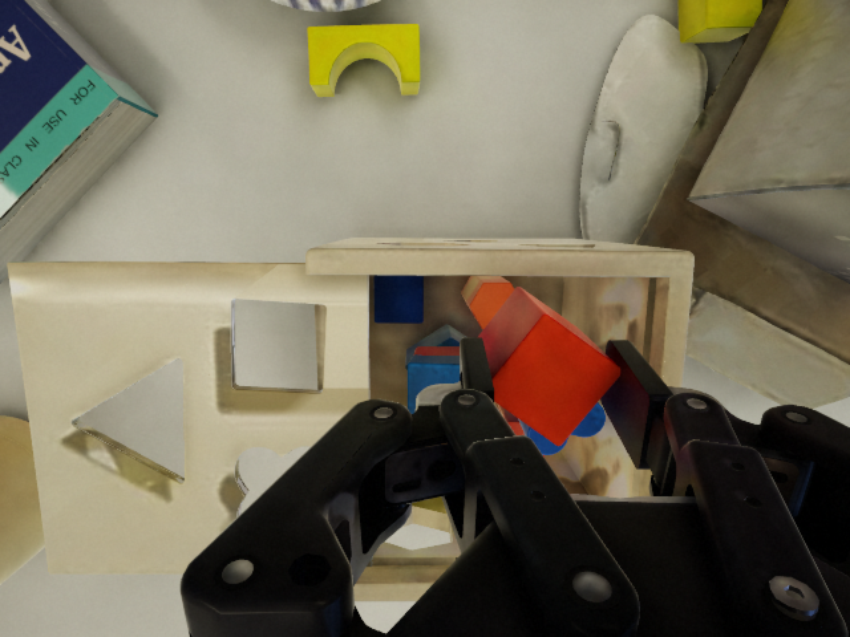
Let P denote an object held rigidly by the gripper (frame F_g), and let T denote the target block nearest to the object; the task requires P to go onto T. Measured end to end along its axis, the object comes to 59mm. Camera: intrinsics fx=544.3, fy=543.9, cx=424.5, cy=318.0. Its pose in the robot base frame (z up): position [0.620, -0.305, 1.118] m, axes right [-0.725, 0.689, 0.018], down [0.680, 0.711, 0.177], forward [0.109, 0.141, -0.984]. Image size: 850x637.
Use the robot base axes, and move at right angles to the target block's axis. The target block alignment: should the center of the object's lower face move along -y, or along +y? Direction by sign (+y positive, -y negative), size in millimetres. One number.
-1.5

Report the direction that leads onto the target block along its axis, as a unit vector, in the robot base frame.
[0.00, 0.00, -1.00]

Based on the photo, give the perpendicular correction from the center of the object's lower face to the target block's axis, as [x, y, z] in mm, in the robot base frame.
[-0.2, -1.5, 0.0]

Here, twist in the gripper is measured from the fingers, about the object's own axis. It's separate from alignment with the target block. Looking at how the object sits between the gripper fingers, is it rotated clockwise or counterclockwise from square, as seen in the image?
Clockwise

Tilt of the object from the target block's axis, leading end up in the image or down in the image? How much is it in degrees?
1° up

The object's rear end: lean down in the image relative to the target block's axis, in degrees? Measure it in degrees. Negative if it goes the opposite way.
1

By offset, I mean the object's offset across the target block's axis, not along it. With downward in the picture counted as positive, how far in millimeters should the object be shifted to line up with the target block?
-1.2 mm

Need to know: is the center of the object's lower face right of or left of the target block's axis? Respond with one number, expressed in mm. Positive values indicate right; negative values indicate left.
0.9

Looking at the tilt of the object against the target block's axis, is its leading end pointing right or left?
Right
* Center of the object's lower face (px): [524, 335]
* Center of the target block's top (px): [496, 306]
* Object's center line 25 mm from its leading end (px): [535, 351]
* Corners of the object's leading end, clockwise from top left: [518, 283], [577, 327], [530, 386], [471, 344]
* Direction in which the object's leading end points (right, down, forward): [0.03, -0.19, 0.98]
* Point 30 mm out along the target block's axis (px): [506, 316]

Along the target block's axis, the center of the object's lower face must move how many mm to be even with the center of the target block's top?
Hard to tell from nearly end-on: probably 52 to 81 mm. A side view would settle it.
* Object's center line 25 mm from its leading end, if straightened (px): [538, 351]
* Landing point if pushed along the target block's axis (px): [498, 308]
